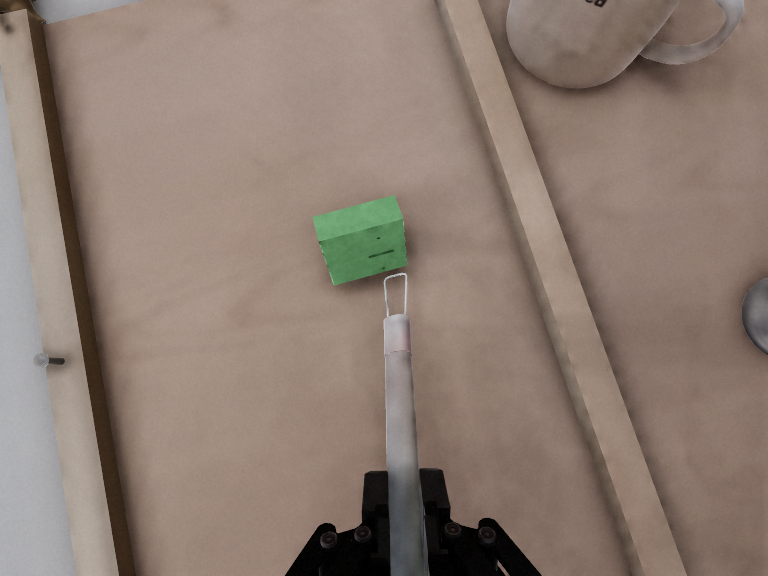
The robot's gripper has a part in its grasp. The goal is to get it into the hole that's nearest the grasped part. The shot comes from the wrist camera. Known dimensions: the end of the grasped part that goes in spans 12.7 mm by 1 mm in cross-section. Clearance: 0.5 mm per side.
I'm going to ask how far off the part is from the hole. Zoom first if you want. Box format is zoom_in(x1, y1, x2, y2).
zoom_in(330, 230, 450, 350)
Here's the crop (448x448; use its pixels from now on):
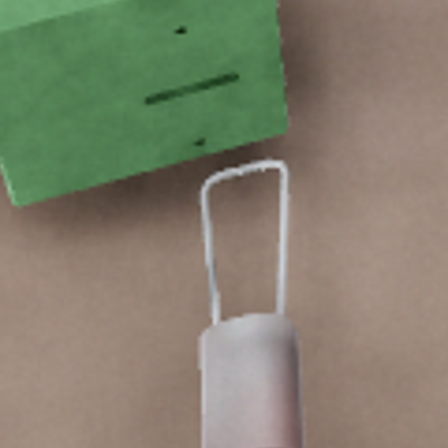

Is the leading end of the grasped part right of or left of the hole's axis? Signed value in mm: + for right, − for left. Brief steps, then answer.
Leading end at (244, 166), hole at (191, 89)
Gap along the axis ≈ 14.4 mm
Pushed straight in, it lands at (216, 85)
Its miss has a component of 24.8 px right
Scale that way ≈ 7.17 px/mm
Offset = 24.8 / 7.17 = 3.5 mm
So: 3.5

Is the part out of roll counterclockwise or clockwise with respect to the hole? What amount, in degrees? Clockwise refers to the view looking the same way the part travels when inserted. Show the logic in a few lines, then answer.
Across its leading end, its midline runs from (205, 176) to (283, 156)
Matched to the hole, that would run from (203, 170) to (285, 162)
So it's rolled about 14° counterclockwise
So: counterclockwise, 14°

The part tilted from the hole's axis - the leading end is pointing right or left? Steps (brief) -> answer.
Leading end at (244, 166)
30 mm back along its center line: (251, 346)
If it were straight, that would be at (308, 353)
The difference has a component of 51.2 px left
At about 7.98 px/mm, that's 51.2 / 7.98 = 6.4 mm
Its rear end leans asin(6.4 / 30) = 12° that way, so its leading end points right
So: right

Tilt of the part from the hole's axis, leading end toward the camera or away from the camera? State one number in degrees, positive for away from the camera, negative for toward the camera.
9

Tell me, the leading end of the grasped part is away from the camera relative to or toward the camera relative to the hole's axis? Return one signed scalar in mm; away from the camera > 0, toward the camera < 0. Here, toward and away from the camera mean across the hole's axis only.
1.1

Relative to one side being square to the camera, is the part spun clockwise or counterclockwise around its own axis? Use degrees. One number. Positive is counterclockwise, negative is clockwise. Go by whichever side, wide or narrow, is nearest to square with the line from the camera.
18
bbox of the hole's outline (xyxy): [142, 71, 239, 106]
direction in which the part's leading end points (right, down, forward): [-0.02, -0.77, 0.64]
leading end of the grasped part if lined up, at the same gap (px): (218, 170)
